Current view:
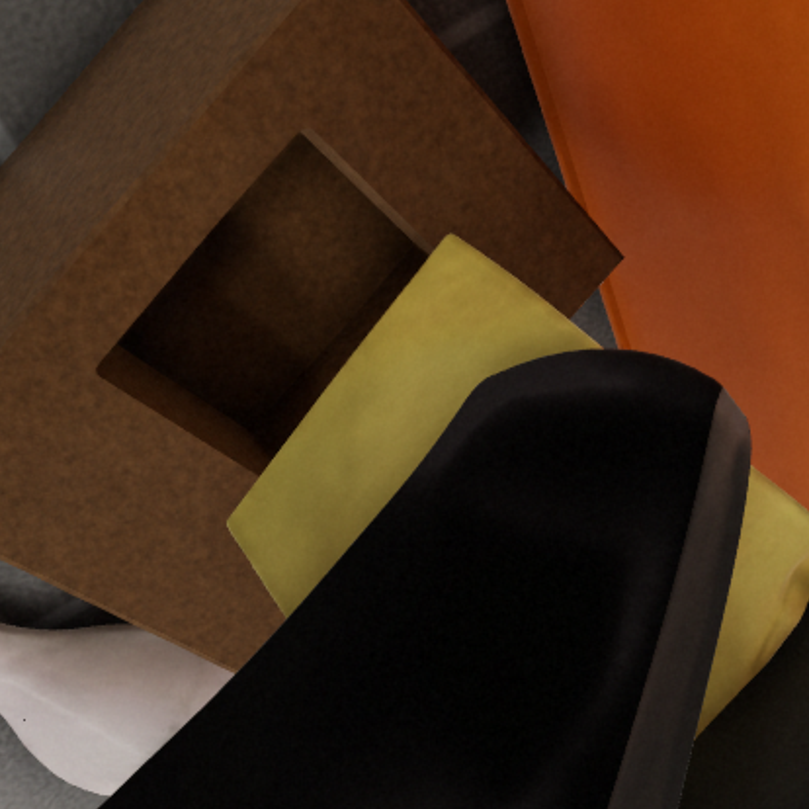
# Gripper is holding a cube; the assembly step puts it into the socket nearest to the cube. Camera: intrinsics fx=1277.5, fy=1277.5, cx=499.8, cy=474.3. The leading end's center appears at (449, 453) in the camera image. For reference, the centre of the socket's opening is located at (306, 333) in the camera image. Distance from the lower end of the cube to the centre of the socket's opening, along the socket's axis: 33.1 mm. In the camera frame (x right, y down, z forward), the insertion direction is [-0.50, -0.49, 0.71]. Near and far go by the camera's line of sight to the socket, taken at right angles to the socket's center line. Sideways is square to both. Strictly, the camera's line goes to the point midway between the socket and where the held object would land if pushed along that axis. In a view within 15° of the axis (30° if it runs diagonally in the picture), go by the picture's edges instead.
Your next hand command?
Turn the cube 4° clockwise, as seen from its back end. Shift the cube 2.1 mm left. Then guide it straight in.
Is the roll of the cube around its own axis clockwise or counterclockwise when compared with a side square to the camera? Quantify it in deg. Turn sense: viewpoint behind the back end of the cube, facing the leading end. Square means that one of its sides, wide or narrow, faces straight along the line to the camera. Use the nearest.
9° counterclockwise
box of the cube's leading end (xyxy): [218, 226, 646, 637]
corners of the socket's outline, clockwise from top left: (305, 122), (491, 303), (307, 511), (90, 369)
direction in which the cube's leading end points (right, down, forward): [-0.50, -0.48, 0.72]
